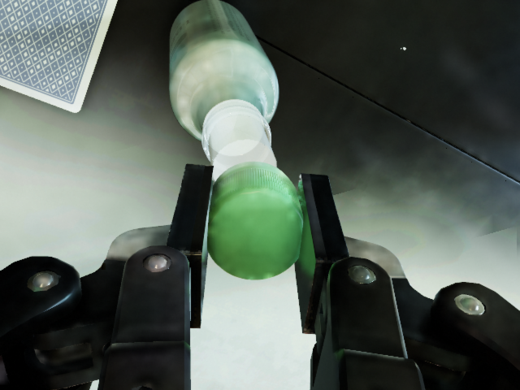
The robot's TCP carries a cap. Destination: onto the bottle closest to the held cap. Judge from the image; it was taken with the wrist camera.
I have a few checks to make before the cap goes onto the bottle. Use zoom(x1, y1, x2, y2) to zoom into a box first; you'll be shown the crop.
zoom(120, 90, 350, 320)
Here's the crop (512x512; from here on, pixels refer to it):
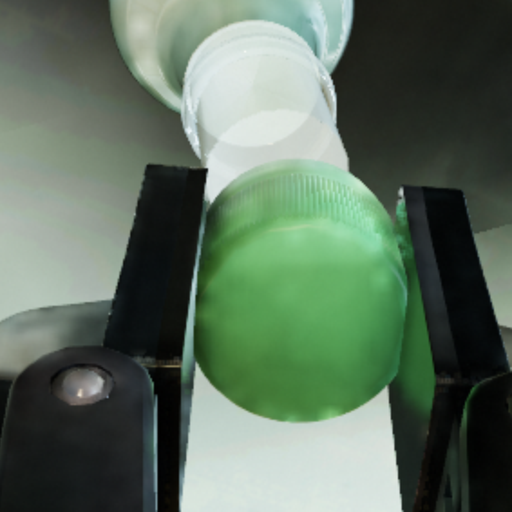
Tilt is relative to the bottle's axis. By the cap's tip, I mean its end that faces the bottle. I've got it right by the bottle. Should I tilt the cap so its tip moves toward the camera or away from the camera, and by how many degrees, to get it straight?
Tip toward the camera, 12.9°
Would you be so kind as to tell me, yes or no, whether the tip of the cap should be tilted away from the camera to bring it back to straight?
No
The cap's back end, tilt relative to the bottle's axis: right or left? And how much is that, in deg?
left, 3.8°
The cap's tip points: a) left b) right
b
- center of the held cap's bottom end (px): [295, 251]
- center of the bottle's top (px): [276, 175]
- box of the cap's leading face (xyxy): [198, 157, 393, 340]
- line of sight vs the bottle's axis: 29.4°
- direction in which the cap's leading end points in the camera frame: [-0.04, -0.34, 0.94]
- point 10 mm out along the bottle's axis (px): [285, 210]
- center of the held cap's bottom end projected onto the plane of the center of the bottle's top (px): [276, 175]
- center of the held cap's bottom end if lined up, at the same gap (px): [296, 252]
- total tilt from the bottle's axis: 13.4°
